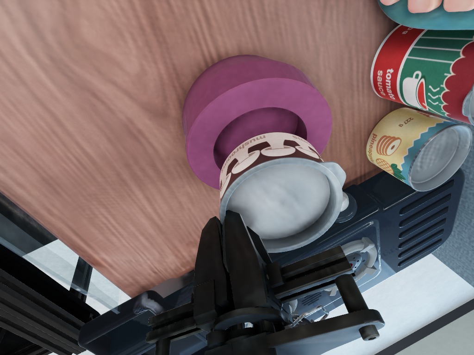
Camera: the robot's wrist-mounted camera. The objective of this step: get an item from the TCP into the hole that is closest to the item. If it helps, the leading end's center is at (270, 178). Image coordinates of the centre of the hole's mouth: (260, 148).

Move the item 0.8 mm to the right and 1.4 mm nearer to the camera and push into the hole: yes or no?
No. Swing the item's rear end 16.5° further from the camera, pivoting on its leading end. Then make that move, and push it straight in.
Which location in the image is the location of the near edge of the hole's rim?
(247, 111)
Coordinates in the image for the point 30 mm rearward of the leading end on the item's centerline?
(281, 209)
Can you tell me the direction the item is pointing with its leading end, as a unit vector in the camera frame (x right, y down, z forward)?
[-0.08, -0.56, 0.83]
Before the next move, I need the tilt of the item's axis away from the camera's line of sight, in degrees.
36.5°
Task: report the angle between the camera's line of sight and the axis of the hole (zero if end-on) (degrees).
45.6°
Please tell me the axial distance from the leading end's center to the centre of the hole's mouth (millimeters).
27.0 mm
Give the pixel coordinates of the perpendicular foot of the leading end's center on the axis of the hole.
(271, 177)
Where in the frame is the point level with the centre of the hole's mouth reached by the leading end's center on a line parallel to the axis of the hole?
(260, 150)
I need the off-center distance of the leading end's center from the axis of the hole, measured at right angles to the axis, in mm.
1.6 mm
